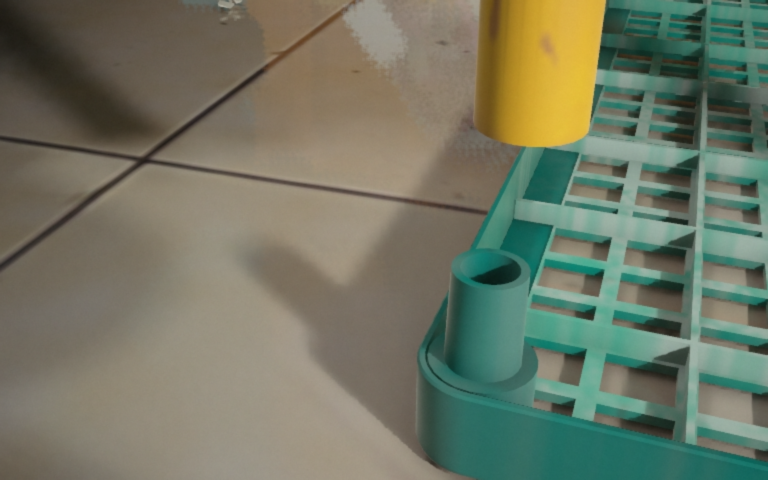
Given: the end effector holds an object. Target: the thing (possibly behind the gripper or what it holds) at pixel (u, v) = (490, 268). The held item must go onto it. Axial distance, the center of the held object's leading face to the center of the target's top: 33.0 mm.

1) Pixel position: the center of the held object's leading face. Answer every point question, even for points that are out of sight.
(530, 123)

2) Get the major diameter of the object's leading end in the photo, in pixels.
116 px

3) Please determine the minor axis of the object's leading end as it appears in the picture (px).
44 px

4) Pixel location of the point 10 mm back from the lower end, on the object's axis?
(535, 66)

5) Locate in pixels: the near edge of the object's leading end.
(529, 146)

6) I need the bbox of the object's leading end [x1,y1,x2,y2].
[473, 102, 589, 147]

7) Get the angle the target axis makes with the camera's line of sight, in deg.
58°

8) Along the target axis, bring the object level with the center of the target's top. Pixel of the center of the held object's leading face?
(513, 285)

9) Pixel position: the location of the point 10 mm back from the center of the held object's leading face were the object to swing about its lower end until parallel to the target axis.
(536, 66)

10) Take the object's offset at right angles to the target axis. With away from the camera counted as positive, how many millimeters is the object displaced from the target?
-5.5 mm

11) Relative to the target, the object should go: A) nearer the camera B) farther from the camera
B

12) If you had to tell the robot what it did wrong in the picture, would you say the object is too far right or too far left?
I'd say it's too far right.

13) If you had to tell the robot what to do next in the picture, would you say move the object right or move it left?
I'd say move it left.

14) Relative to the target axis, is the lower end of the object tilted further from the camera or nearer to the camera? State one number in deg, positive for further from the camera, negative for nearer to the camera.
1

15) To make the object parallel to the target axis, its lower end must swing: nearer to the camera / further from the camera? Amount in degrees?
nearer, 1°

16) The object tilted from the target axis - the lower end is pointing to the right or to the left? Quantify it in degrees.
right, 1°
